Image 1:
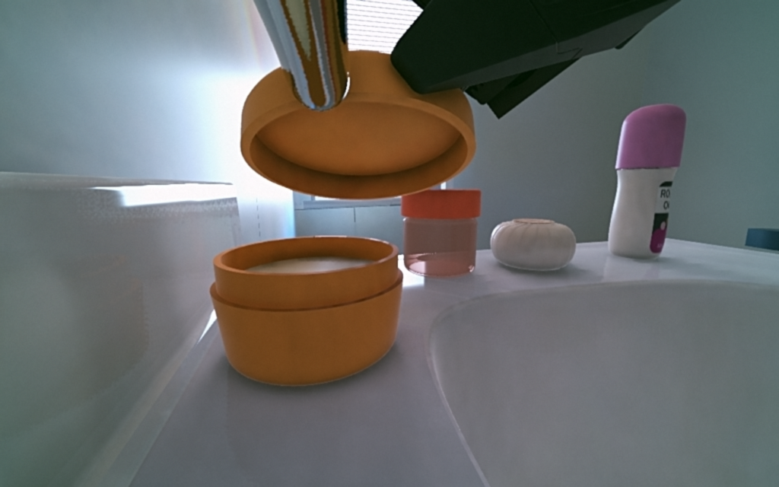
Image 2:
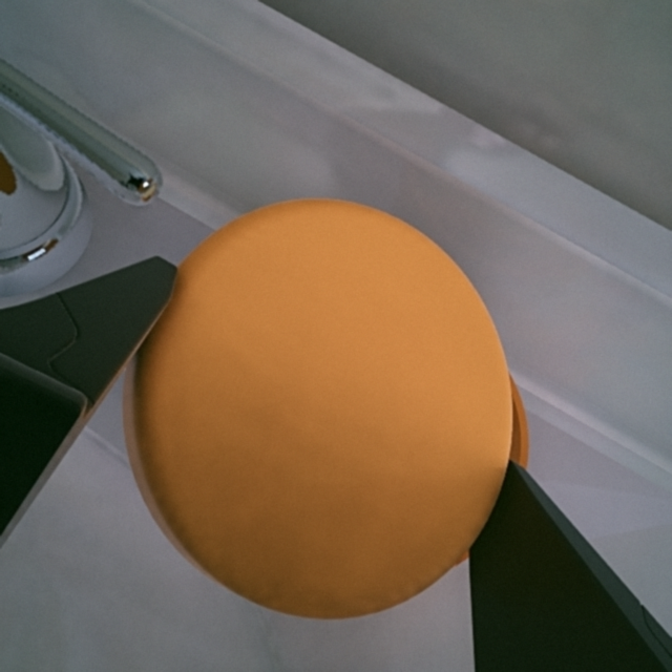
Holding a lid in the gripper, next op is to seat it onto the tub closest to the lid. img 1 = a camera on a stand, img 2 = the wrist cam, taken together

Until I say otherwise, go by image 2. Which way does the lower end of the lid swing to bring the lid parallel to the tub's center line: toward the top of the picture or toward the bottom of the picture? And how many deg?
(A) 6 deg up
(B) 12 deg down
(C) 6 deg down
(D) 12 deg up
B
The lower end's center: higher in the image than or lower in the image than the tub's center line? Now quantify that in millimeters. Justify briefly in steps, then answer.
Lower end at (322, 403), tub at (395, 420)
Gap along the axis ≈ 30.7 mm
Pushed straight on, it lands at (299, 445)
Its miss has a component of 30.1 px toward the bottom of the picture
Scale that way ≈ 4.17 px/mm
Offset = 30.1 / 4.17 = 7.2 mm
Answer: Lower, 7.2 mm
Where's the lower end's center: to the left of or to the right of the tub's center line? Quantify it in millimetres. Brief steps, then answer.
Lower end at (322, 403), tub at (395, 420)
Gap along the axis ≈ 30.7 mm
Pushed straight on, it lands at (299, 445)
Its miss has a component of 96.4 px left
Scale that way ≈ 4.22 px/mm
Offset = 96.4 / 4.22 = 22.8 mm
Answer: Left, 22.8 mm
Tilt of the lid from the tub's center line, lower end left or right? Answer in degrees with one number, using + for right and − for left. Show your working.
Lower end at (322, 403)
10 mm back along its center line: (347, 398)
If it were straight, that would be at (332, 384)
The difference has a component of 15.8 px right
At about 5.63 px/mm, that's 15.8 / 5.63 = 2.8 mm
Its upper end leans asin(2.8 / 10) = 16° that way, so its lower end points left
Answer: -16
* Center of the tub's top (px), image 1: (312, 250)
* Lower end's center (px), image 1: (362, 166)
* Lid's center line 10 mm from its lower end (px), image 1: (361, 138)
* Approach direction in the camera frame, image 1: [0.00, 0.98, 0.19]
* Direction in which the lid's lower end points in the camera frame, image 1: [0.05, 0.98, -0.17]
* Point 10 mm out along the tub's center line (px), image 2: (407, 407)
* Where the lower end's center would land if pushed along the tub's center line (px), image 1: (364, 256)
